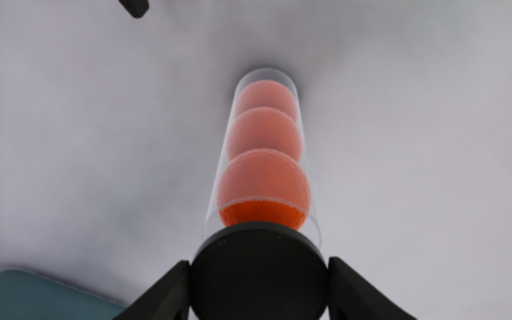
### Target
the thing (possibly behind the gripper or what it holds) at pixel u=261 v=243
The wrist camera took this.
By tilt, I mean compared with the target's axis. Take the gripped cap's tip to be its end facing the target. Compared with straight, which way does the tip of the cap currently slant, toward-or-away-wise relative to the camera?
Away from the camera

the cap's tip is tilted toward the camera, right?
no
